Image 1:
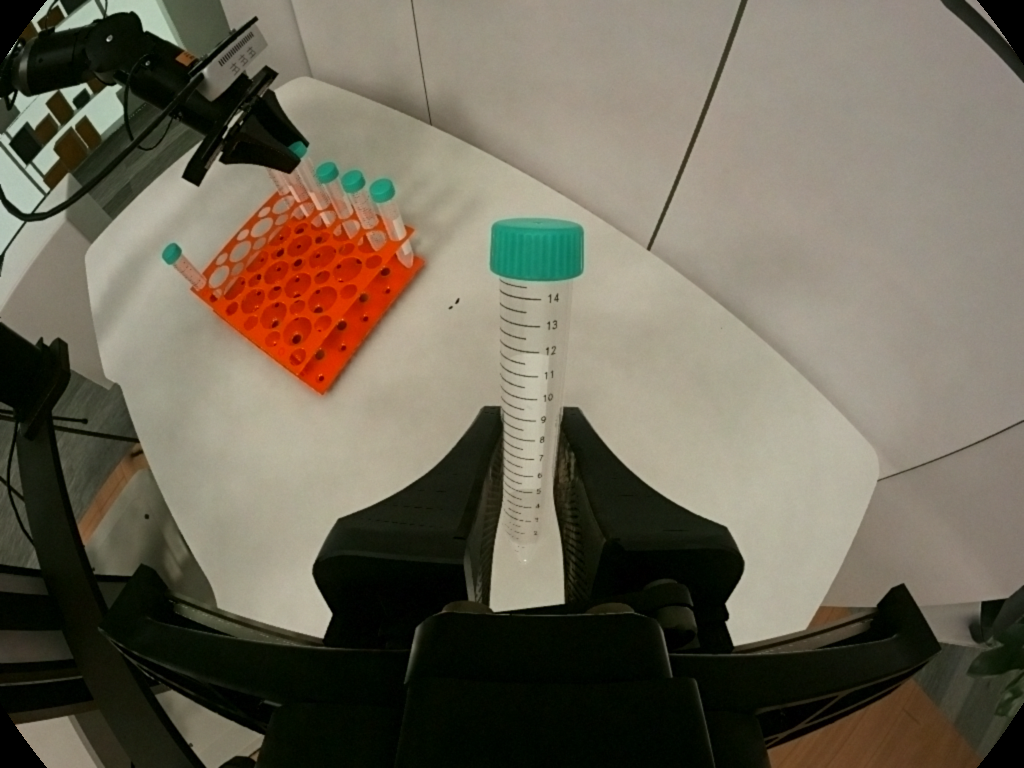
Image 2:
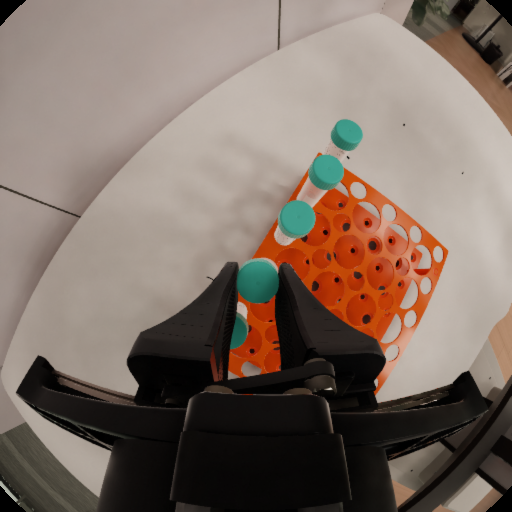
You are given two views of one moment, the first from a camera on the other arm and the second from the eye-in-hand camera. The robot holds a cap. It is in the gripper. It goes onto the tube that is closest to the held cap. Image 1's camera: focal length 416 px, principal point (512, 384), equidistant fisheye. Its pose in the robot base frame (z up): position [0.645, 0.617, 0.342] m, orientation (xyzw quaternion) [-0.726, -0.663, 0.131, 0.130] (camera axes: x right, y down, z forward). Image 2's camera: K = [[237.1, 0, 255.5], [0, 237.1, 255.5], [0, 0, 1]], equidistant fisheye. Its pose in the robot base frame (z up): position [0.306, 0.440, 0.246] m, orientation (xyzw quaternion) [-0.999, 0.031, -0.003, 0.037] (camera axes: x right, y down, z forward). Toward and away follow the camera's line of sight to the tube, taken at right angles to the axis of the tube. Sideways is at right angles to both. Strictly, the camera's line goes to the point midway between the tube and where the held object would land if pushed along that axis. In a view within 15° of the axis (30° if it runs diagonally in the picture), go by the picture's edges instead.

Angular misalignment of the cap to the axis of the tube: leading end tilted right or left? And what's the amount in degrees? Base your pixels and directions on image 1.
8° right
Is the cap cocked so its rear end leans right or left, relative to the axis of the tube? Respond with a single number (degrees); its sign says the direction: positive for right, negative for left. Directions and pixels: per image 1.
-8
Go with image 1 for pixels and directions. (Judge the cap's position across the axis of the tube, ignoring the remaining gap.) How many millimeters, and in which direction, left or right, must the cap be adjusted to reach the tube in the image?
1 mm, right
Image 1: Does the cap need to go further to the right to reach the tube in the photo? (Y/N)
Y
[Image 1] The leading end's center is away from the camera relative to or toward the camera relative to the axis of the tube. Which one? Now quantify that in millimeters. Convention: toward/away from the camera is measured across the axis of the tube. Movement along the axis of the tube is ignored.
4 mm away
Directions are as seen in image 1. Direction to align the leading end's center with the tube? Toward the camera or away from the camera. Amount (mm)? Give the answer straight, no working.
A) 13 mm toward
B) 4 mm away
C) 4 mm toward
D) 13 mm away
C
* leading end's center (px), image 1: (298, 155)
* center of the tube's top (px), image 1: (302, 162)
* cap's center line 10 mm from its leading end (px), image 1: (293, 148)
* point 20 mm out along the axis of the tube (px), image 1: (295, 147)
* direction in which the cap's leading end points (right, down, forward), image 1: [0.17, 0.35, 0.92]
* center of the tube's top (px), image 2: (263, 273)
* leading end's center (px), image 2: (257, 279)
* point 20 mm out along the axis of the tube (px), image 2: (264, 273)
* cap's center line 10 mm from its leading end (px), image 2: (257, 283)
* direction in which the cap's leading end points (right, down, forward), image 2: [0.00, -0.08, 1.00]
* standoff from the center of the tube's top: 8 mm
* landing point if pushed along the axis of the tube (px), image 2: (257, 278)
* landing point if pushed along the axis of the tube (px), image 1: (300, 160)
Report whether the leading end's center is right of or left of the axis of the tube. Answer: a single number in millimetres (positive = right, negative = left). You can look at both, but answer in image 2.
-3
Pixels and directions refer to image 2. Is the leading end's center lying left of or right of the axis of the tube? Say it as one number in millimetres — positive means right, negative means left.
-3
